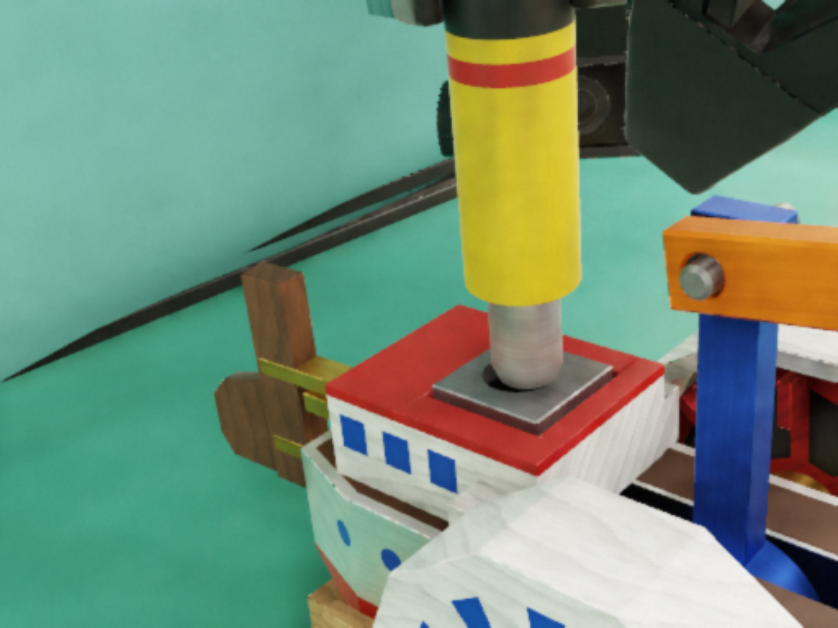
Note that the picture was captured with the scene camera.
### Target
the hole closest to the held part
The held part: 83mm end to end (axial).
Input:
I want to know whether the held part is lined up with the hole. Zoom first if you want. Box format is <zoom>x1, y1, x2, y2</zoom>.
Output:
<zoom>320, 100, 730, 510</zoom>
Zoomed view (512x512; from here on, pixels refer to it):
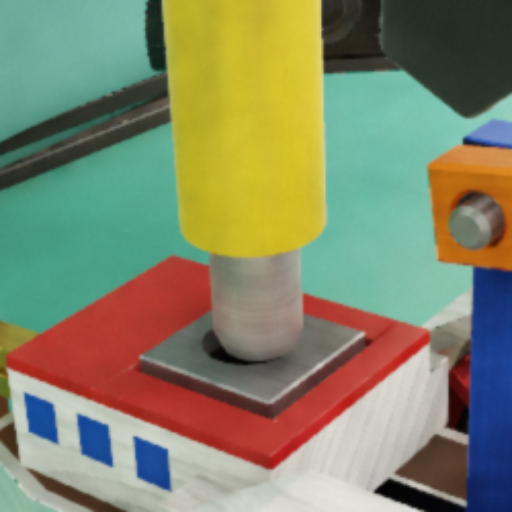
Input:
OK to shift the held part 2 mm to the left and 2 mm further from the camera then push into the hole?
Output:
Not yet. Tilt the held part's upper end 3° further from the camera, pivoting on its bottom. Then make that move, and guide it straight in.
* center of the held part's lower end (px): (259, 341)
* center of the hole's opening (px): (247, 341)
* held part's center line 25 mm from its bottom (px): (251, 200)
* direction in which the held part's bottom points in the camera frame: [0.09, 0.87, 0.48]
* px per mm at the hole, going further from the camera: 3.1
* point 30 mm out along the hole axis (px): (237, 169)
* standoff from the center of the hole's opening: 1 mm
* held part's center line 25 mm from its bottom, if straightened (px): (251, 197)
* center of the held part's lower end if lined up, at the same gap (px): (247, 334)
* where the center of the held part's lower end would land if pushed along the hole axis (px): (259, 348)
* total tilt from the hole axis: 3°
